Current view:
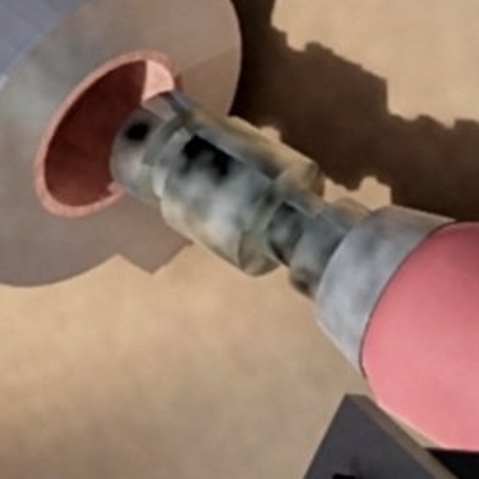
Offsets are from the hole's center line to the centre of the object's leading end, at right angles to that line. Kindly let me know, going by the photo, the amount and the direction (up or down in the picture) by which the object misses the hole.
Up, 2 mm
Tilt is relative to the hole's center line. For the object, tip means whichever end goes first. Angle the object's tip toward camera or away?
toward
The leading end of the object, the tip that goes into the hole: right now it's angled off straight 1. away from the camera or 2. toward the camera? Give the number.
1
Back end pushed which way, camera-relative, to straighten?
Away from the camera.
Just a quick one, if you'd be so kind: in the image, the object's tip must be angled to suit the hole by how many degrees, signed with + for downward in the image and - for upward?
-3°
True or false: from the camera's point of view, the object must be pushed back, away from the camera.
False
